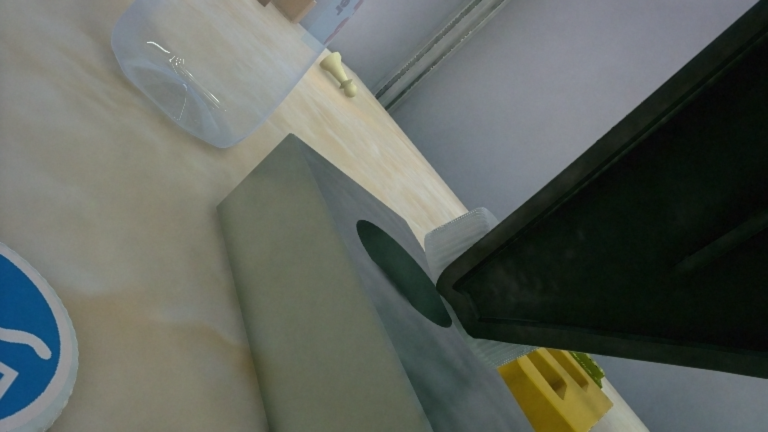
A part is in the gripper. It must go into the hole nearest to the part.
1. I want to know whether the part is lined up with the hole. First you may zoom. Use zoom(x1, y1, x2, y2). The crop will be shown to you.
zoom(190, 52, 570, 432)
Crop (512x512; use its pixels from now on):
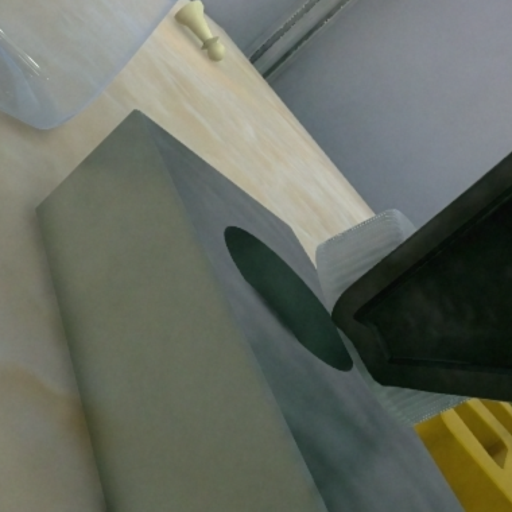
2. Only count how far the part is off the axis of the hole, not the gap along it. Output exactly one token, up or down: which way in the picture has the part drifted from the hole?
down
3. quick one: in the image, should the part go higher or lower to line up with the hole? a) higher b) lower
a
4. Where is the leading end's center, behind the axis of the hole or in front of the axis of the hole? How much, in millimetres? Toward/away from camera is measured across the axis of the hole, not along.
In front, 8 mm
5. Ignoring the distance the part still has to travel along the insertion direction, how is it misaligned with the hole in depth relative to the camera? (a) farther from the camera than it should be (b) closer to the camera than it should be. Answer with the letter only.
b
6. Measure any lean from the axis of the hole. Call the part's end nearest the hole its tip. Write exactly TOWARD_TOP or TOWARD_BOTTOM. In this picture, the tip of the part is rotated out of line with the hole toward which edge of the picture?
TOWARD_TOP
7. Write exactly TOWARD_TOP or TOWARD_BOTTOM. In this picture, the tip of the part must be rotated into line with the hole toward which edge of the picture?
TOWARD_BOTTOM
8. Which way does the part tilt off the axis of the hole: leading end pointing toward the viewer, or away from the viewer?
Away
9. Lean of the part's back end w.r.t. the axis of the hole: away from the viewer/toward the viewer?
Toward
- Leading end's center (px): (366, 332)
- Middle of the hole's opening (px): (289, 296)
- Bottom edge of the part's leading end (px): (414, 422)
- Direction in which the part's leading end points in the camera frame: [-0.84, 0.46, 0.28]
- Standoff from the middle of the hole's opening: 7 mm
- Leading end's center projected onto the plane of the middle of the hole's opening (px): (330, 362)
